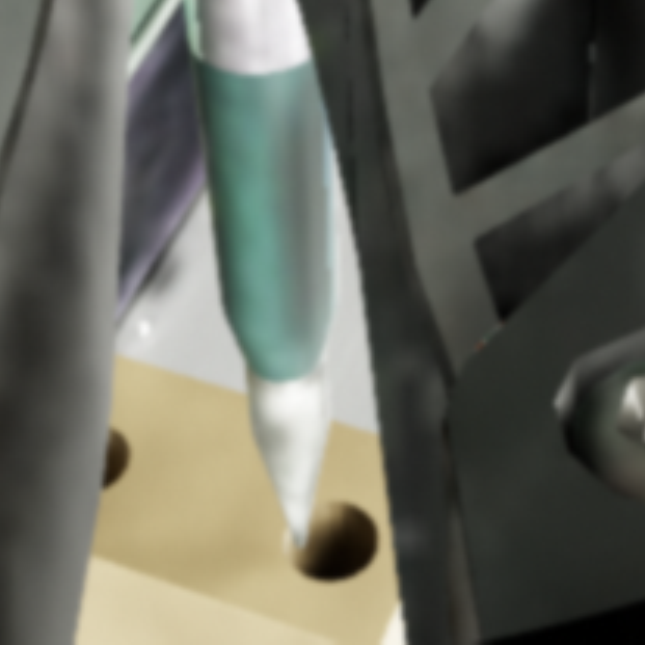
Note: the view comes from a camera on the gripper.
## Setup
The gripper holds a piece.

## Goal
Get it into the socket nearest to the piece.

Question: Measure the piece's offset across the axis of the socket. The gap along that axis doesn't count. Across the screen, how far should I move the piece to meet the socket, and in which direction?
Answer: 2.8 mm to the right
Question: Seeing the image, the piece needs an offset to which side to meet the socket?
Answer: The right
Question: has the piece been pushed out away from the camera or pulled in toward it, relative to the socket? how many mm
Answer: pulled in toward the camera, 1.7 mm
